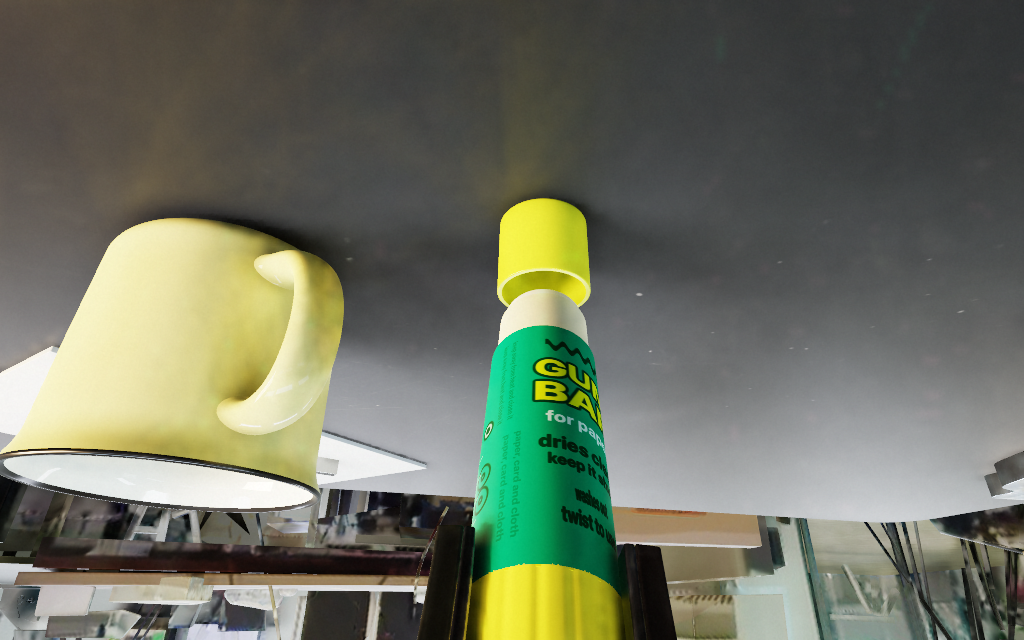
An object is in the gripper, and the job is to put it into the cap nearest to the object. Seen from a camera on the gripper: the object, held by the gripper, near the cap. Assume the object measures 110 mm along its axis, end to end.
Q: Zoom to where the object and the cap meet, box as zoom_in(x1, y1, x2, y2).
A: zoom_in(350, 180, 810, 640)
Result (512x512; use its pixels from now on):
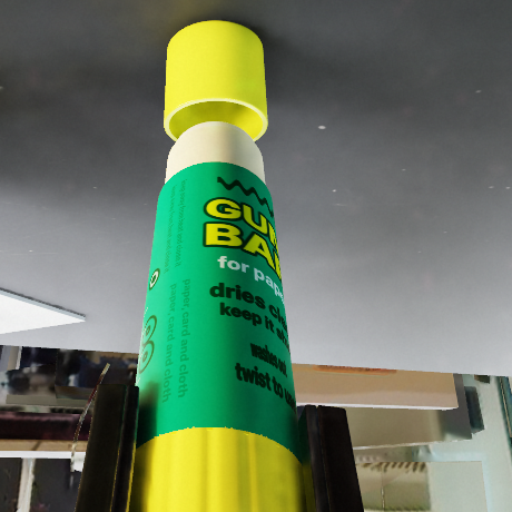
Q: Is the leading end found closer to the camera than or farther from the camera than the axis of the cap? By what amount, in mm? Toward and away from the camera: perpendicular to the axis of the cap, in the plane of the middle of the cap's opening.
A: 0 mm
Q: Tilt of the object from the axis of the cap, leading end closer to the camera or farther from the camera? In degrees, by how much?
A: farther, 27°
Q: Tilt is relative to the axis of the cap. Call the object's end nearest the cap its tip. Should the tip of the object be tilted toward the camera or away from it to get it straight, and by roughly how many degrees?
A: Toward the camera, 27°
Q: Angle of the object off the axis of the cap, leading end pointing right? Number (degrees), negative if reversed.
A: 0
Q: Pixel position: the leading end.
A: (215, 156)
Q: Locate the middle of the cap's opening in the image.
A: (215, 126)
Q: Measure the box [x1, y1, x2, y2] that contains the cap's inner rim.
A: [169, 100, 262, 148]
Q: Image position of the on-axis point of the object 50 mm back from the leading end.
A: (214, 283)
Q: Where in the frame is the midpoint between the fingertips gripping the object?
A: (214, 426)
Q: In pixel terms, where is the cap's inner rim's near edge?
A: (215, 100)
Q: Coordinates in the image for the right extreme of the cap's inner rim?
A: (262, 126)
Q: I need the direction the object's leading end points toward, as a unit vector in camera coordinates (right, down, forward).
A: [0.05, -0.57, 0.82]
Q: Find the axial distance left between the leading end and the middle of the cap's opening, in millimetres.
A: 10 mm
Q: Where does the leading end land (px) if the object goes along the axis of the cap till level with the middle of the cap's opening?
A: (214, 127)
